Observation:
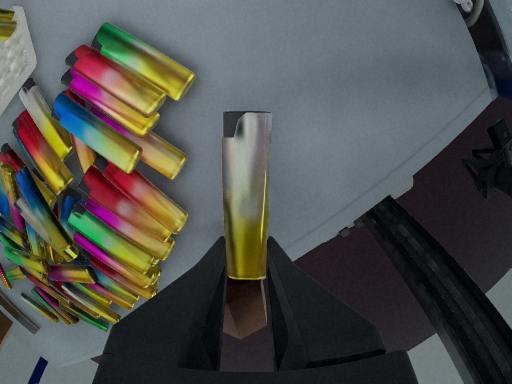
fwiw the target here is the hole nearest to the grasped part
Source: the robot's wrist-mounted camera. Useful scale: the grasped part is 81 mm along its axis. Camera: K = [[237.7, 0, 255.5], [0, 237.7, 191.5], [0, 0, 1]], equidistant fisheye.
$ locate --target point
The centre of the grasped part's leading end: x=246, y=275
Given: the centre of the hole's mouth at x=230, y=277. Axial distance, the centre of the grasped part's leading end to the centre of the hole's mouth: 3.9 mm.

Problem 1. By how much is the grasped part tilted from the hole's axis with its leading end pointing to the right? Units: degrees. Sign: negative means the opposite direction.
-9
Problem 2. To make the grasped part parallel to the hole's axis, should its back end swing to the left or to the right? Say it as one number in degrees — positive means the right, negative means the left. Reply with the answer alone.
-9
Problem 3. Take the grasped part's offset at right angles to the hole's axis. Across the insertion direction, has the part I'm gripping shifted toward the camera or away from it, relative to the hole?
It has shifted toward the camera.
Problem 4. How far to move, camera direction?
4.8 mm away from the camera.
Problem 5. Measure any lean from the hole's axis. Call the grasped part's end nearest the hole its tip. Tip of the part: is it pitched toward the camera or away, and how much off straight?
Toward, 6°
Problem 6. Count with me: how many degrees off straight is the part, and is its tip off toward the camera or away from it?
6 degrees, toward the camera.
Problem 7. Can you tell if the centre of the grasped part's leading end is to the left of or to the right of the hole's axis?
Right
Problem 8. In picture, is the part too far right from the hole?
Yes
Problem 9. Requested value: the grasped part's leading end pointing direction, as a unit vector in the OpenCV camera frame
[-0.01, 0.95, 0.31]
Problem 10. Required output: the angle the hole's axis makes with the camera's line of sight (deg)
46°
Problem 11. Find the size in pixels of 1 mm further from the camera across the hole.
1.3
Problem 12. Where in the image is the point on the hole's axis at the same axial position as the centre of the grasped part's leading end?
x=229, y=272
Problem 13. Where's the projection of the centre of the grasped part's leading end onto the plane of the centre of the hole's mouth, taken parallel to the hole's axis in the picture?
x=247, y=280
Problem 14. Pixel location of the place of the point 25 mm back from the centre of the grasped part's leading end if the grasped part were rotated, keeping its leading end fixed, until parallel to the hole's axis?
x=239, y=237
